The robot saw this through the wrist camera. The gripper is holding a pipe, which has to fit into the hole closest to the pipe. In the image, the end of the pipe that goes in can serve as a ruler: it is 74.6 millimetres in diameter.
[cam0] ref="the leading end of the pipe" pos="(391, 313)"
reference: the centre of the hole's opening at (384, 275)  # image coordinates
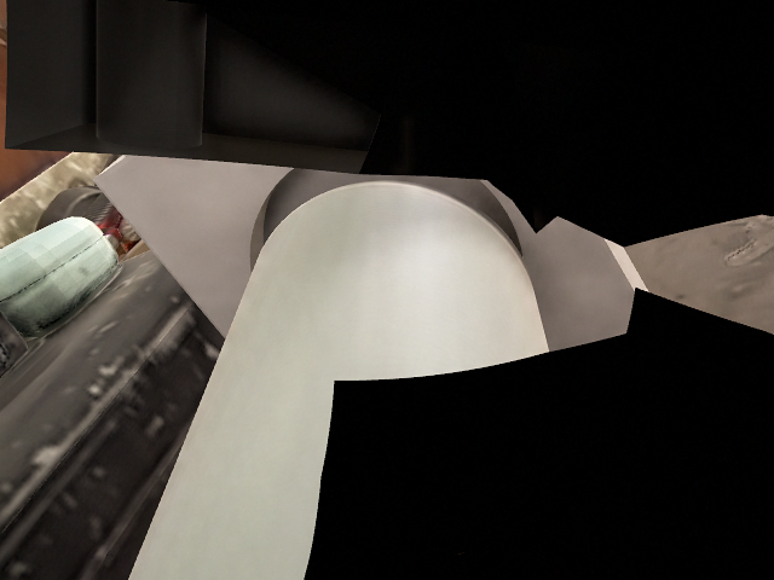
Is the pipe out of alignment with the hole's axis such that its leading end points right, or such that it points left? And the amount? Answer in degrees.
Left, 4°
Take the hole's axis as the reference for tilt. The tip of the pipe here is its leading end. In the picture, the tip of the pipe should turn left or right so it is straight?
right
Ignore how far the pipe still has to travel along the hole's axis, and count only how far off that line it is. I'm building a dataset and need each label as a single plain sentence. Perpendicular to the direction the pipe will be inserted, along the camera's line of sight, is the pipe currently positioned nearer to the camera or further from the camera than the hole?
It is positioned further from the camera.
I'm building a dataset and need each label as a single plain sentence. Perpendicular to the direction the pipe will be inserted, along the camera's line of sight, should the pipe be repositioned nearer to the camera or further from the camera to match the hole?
It should be repositioned nearer to the camera.
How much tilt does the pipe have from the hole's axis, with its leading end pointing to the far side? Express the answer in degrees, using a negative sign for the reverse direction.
1
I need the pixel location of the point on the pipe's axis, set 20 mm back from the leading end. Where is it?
(388, 355)
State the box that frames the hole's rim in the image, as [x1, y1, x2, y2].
[250, 141, 524, 388]
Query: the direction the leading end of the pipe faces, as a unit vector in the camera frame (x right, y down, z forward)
[0.04, -0.48, 0.87]
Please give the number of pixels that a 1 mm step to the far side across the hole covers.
3.2
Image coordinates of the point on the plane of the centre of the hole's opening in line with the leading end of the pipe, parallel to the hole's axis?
(396, 290)
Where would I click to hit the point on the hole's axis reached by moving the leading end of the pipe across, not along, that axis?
(378, 296)
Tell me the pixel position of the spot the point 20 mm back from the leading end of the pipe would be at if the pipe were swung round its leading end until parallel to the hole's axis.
(381, 355)
